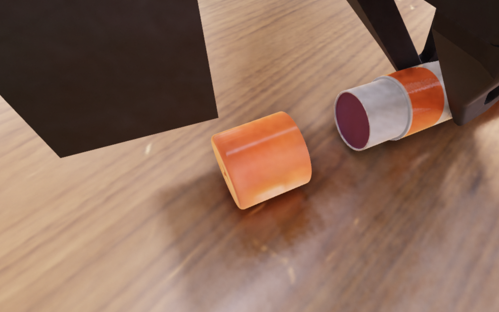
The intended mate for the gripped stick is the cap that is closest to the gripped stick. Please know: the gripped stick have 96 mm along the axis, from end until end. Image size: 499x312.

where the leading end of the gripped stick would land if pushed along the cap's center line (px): [290, 144]
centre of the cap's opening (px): [292, 148]
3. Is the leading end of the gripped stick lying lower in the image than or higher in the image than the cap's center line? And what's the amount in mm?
2 mm higher
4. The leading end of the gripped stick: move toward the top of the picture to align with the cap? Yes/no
no
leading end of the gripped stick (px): [350, 121]
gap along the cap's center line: 27 mm
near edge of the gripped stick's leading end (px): [367, 114]
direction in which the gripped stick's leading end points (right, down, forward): [-0.89, 0.34, -0.31]
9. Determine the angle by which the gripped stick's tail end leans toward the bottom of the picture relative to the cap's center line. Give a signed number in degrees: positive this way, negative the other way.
1
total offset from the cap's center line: 2 mm
